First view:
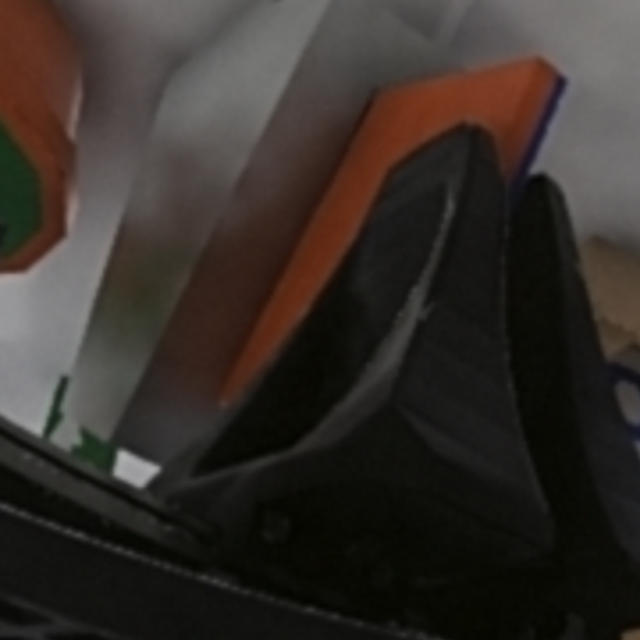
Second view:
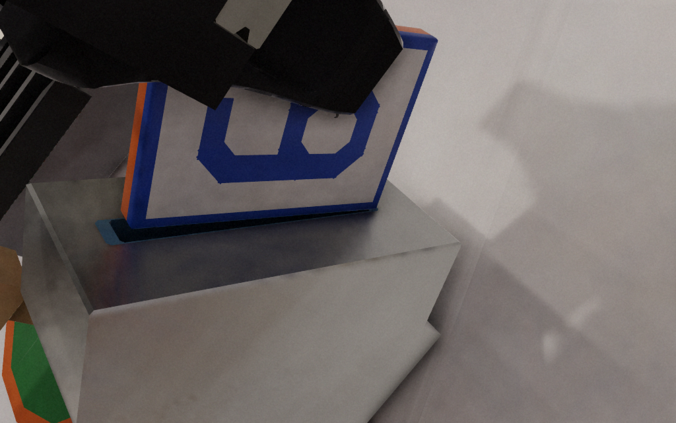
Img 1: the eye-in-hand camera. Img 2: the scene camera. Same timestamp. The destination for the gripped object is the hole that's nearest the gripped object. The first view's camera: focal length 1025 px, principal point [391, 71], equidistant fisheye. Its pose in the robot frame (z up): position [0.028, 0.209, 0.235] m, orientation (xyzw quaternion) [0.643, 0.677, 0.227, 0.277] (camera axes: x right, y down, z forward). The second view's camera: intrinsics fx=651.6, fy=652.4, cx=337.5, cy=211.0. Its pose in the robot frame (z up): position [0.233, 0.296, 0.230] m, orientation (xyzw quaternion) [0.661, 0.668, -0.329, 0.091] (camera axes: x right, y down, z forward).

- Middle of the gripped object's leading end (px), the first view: [315, 249]
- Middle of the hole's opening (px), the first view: [313, 264]
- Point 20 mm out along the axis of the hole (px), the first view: [367, 267]
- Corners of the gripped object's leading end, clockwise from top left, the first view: [377, 89], [406, 111], [249, 419], [215, 400]
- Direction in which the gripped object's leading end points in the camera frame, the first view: [-0.55, 0.14, 0.83]
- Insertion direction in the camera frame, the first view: [-0.55, 0.13, 0.83]
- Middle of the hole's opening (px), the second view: [254, 215]
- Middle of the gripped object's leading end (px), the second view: [262, 210]
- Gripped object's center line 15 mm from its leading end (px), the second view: [276, 159]
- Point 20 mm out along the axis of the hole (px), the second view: [272, 144]
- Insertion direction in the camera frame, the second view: [-0.28, 0.83, 0.49]
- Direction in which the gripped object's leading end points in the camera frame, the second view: [-0.28, 0.83, 0.48]
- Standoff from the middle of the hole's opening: 0.3 mm
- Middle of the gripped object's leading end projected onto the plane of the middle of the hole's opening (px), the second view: [262, 211]
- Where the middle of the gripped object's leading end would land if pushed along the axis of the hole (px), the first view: [315, 249]
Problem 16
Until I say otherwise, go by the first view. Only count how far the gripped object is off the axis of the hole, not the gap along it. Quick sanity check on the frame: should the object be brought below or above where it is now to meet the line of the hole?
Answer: Below
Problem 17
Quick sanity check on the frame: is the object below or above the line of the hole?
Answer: Above
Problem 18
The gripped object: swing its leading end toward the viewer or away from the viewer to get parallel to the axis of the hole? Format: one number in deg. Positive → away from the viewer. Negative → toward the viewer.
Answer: 0
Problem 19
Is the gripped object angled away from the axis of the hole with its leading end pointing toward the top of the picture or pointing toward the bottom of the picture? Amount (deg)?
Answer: 1° down
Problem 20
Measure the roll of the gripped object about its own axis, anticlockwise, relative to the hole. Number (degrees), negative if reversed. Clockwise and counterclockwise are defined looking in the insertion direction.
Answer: -2
